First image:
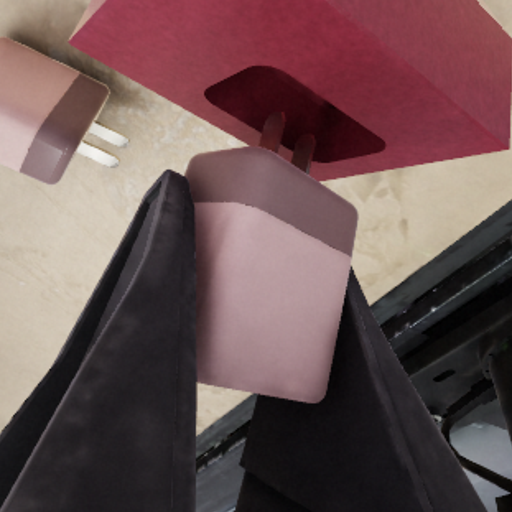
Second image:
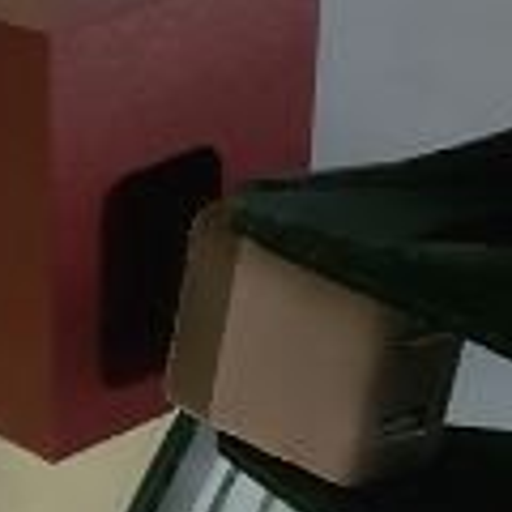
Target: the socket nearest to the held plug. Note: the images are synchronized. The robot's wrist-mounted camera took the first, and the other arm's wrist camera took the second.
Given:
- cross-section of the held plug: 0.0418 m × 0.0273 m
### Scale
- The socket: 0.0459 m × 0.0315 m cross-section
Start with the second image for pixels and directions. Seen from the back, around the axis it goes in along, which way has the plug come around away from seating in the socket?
Clockwise
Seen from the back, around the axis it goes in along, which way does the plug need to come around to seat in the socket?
Counterclockwise
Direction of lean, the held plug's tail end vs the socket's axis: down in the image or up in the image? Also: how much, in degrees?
1 degree down
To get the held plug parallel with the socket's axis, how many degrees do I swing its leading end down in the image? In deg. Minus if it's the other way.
1
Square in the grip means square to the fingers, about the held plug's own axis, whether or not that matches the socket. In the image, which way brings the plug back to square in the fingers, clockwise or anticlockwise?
anticlockwise
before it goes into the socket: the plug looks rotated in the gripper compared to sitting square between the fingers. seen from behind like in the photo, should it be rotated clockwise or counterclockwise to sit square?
counterclockwise
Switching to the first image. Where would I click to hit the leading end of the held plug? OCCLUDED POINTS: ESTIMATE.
(293, 124)
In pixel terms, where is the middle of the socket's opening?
(295, 121)
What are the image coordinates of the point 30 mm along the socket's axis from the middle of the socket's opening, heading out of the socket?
(266, 230)
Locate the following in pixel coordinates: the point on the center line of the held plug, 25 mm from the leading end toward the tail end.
(270, 215)
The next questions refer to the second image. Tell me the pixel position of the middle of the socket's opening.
(160, 270)
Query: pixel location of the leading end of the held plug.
(164, 270)
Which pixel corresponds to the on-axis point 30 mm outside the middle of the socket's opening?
(275, 315)
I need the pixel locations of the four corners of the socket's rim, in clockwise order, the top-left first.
(100, 184), (223, 137), (215, 348), (100, 399)
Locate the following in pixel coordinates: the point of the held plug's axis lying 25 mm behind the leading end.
(258, 310)
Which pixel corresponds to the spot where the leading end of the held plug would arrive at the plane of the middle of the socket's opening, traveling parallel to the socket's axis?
(160, 268)
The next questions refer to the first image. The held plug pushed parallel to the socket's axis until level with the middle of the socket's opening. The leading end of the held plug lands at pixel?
(294, 120)
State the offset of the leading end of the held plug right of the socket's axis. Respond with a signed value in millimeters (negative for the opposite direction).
0
